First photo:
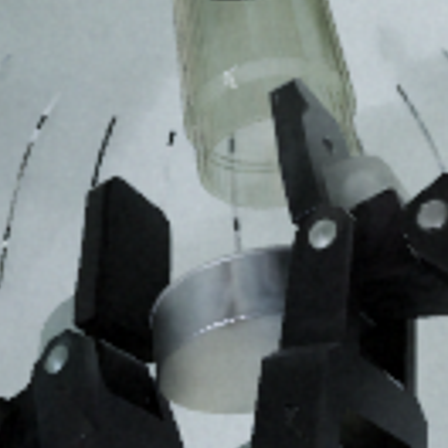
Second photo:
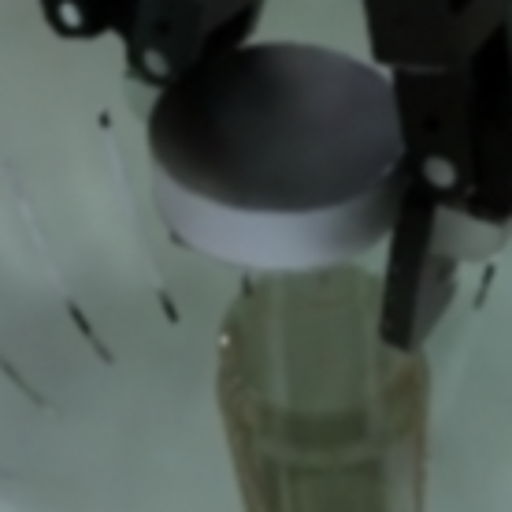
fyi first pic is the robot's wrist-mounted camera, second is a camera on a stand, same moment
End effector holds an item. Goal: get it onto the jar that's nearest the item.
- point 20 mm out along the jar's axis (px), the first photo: (293, 238)
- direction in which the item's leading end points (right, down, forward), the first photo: [-0.20, -0.72, 0.66]
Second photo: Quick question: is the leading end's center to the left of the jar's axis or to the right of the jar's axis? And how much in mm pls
left, 4 mm
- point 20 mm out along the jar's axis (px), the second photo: (312, 265)
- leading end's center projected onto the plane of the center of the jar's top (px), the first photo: (242, 171)
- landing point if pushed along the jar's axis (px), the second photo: (295, 304)
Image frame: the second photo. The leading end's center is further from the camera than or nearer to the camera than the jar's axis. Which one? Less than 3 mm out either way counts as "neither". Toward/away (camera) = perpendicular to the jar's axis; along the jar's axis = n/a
further
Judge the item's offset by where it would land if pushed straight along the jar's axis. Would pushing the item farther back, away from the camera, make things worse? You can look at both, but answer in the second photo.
Yes
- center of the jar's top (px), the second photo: (318, 334)
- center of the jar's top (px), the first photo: (280, 164)
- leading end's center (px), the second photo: (281, 179)
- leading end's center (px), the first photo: (261, 305)
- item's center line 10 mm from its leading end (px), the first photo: (269, 350)
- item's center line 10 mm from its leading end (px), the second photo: (280, 135)
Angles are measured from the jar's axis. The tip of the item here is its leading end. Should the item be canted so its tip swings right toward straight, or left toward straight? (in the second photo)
Right
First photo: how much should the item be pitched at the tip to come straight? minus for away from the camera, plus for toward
+4°
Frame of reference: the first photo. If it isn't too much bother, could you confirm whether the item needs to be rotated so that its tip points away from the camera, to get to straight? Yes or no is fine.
No
